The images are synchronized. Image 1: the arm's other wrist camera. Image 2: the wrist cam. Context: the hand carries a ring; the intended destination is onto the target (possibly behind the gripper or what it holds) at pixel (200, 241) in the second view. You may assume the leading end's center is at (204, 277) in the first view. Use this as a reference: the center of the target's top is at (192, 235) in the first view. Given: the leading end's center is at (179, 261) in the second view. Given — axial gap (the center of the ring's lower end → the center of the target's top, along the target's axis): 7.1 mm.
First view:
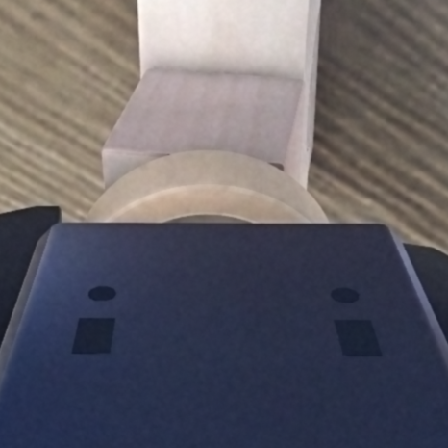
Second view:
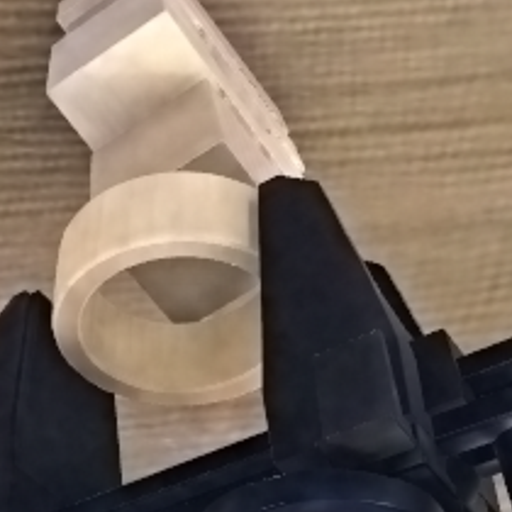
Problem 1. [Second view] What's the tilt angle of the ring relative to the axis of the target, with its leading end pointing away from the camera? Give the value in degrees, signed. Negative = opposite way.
-15

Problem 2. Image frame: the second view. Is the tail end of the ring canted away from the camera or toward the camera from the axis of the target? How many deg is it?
away, 15 degrees

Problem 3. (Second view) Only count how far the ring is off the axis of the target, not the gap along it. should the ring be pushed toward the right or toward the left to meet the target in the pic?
toward the right

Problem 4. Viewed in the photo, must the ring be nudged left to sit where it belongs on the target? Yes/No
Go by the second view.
No

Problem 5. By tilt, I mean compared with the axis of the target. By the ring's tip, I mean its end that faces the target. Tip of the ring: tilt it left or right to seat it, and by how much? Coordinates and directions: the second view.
Left by 5°

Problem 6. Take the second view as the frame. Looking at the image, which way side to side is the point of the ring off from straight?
Right

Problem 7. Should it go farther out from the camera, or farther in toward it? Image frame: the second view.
Farther out from the camera, 1.0 mm.

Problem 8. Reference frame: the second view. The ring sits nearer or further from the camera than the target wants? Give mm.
Nearer, 1.0 mm.

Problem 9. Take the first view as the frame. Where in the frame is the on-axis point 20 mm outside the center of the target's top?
(164, 311)

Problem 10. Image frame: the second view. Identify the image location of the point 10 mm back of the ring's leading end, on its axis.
(180, 307)

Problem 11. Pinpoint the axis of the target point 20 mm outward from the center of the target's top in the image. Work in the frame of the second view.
(212, 306)

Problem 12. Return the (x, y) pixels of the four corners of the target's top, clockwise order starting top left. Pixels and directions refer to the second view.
(86, 226), (223, 137), (312, 256), (179, 336)

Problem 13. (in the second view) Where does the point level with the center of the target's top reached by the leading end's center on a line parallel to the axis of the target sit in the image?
(176, 240)

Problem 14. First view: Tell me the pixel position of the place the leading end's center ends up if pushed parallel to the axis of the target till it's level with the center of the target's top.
(213, 251)
